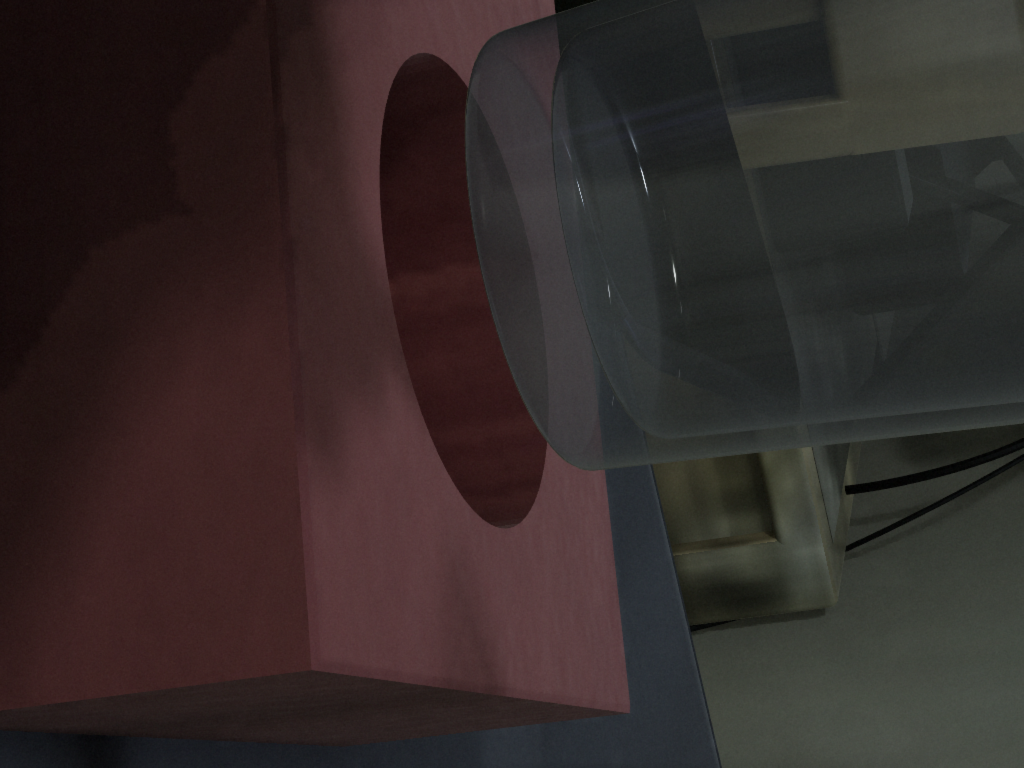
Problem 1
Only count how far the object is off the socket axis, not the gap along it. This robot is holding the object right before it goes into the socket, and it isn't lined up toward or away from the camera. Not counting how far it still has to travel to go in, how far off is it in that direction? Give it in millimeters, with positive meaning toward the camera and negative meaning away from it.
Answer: -6.6 mm
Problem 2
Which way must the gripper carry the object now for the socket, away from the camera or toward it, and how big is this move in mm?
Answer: Toward the camera, 6.6 mm.
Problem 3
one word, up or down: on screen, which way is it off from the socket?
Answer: up
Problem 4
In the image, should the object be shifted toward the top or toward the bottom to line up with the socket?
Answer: Toward the bottom
